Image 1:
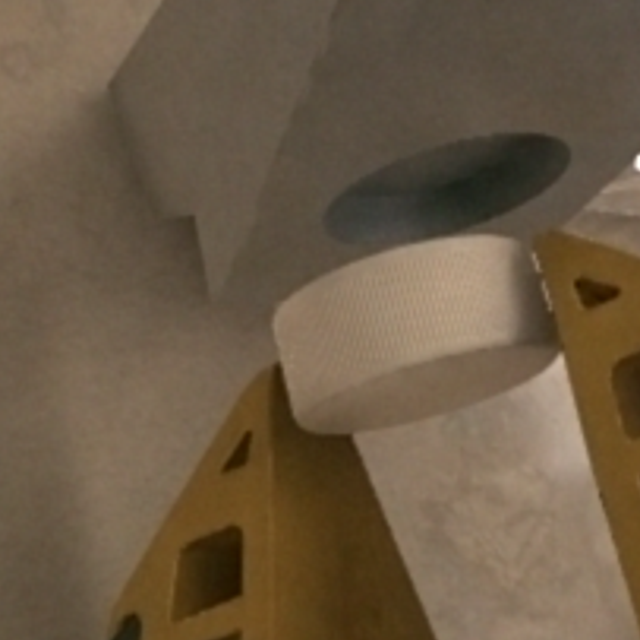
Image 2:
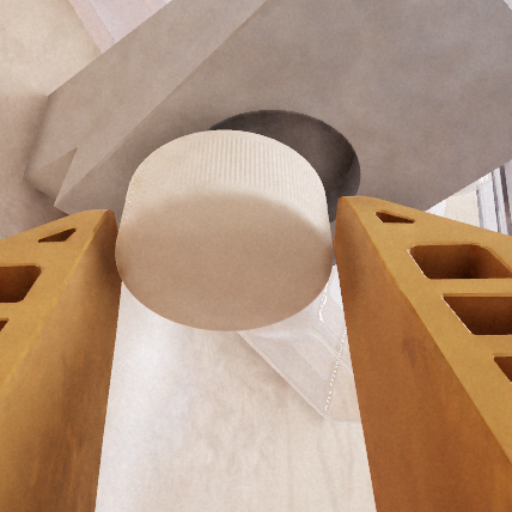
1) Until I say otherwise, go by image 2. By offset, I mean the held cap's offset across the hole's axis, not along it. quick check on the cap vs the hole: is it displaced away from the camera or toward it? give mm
toward the camera, 4.9 mm
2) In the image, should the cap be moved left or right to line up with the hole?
Right
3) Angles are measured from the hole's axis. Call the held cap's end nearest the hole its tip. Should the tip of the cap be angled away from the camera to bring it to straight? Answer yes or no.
no
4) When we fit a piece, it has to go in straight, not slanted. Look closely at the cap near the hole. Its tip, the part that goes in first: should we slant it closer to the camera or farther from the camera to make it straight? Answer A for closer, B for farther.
A
